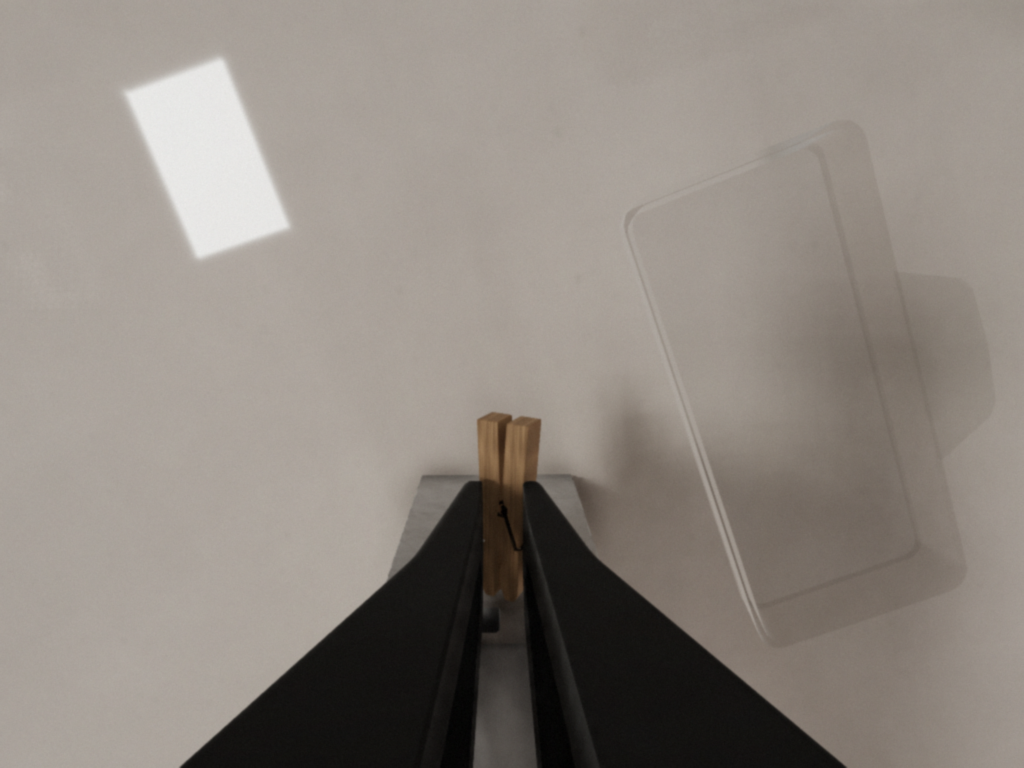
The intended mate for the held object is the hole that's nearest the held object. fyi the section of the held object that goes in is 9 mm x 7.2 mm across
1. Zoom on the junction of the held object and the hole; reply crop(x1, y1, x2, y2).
crop(360, 440, 610, 690)
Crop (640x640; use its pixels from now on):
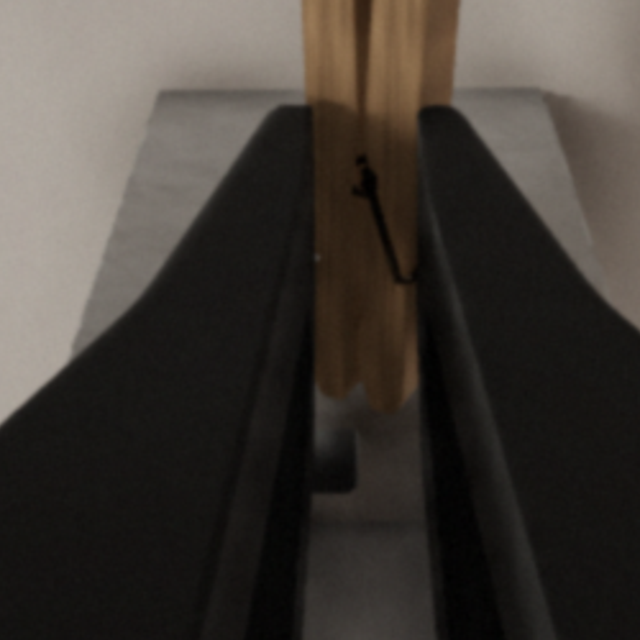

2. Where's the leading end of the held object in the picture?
(373, 385)

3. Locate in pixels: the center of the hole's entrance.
(294, 460)

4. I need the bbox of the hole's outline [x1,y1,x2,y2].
[227, 428, 359, 493]

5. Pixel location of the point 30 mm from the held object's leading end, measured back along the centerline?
(381, 29)

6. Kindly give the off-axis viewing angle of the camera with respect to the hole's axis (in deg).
55 degrees

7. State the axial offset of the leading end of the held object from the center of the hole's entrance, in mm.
2.5 mm

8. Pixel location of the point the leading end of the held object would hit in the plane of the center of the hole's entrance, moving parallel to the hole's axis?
(373, 413)

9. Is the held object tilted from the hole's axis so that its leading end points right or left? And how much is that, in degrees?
left, 1 degree

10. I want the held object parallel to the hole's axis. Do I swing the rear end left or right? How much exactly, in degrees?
left, 1 degree

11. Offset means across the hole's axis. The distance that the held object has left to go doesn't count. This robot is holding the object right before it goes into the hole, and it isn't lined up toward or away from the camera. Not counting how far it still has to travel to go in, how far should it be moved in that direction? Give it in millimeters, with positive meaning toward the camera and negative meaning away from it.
+6.0 mm

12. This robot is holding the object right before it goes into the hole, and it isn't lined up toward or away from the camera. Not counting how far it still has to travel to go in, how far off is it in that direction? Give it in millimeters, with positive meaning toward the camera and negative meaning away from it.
-6.0 mm

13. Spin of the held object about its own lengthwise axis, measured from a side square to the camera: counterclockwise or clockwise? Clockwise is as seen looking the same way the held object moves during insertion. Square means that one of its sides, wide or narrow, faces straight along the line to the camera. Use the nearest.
clockwise

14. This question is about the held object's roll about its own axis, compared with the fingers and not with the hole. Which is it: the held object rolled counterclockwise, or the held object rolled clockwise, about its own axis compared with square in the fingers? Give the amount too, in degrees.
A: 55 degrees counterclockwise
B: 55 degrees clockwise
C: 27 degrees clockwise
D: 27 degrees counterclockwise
C

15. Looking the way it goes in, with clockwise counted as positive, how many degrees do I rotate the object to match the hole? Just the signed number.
-27

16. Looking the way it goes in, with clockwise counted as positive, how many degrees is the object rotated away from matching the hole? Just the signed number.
+27
